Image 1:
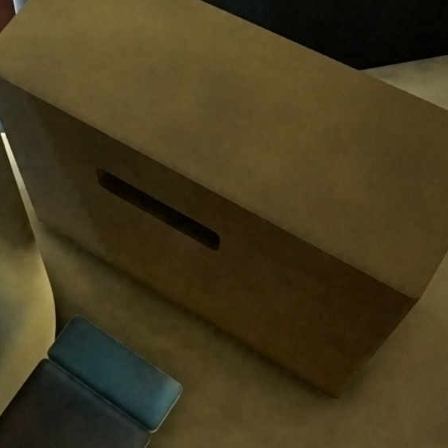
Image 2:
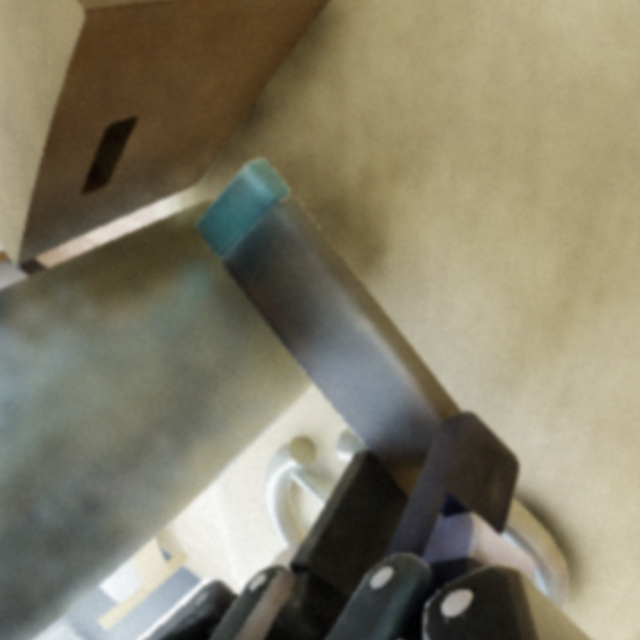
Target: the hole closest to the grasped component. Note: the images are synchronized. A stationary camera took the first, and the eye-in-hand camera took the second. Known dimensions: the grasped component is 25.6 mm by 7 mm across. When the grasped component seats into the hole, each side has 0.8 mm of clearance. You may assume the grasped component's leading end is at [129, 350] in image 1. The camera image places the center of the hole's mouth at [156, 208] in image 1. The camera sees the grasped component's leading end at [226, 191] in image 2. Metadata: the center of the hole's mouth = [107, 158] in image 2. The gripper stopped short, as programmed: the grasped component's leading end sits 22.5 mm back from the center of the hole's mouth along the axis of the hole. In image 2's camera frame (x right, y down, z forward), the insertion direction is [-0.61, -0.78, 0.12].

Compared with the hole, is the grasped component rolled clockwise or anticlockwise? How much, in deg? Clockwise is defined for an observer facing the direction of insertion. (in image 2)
6 degrees clockwise
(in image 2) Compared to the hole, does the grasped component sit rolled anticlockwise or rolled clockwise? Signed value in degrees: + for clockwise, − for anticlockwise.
+6
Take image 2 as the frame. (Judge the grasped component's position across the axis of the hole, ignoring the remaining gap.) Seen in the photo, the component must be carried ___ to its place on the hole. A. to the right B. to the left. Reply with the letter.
B
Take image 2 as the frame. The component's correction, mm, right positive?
-18 mm
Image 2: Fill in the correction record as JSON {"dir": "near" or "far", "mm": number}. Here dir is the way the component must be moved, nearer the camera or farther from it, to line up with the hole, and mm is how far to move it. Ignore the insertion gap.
{"dir": "near", "mm": 4}
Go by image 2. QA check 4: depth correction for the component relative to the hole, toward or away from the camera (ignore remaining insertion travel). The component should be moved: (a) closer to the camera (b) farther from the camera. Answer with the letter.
a
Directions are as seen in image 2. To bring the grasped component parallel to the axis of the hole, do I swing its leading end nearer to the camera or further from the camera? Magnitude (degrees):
1 degree further
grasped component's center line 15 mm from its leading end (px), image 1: [85, 413]
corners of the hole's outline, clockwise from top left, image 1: [94, 165], [220, 235], [218, 253], [99, 185]
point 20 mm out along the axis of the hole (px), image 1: [96, 293]
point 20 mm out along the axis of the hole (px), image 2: [154, 225]
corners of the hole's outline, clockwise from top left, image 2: [107, 124], [139, 114], [107, 186], [79, 197]
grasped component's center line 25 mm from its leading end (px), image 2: [292, 278]
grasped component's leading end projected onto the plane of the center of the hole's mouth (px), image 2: [171, 119]
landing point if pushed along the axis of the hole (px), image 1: [189, 261]
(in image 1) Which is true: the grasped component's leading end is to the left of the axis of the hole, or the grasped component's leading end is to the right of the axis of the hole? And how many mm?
11 mm right
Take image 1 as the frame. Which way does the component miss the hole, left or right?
right
